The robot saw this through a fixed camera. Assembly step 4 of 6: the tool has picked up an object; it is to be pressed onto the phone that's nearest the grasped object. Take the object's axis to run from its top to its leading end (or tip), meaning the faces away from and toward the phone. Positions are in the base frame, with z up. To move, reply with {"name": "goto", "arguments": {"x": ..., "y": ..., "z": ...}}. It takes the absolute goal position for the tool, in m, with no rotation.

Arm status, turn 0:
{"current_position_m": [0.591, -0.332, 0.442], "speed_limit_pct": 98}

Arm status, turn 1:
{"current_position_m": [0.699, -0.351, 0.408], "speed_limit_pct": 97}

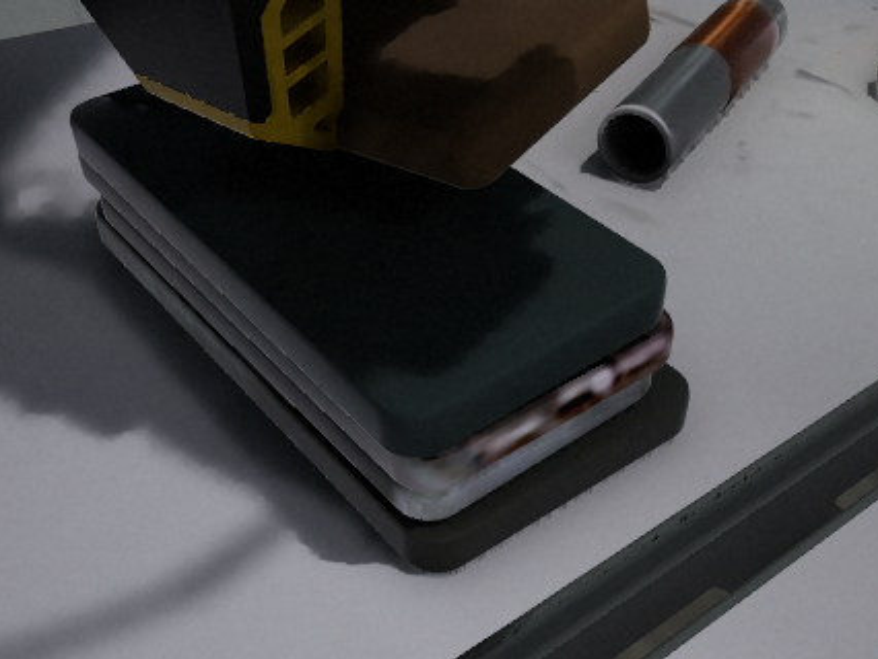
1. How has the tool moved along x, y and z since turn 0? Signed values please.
[0.108, -0.019, -0.034]
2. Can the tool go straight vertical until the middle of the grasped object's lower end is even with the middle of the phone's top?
{"name": "goto", "arguments": {"x": 0.699, "y": -0.351, "z": 0.389}}
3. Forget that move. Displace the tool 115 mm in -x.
{"name": "goto", "arguments": {"x": 0.584, "y": -0.351, "z": 0.408}}
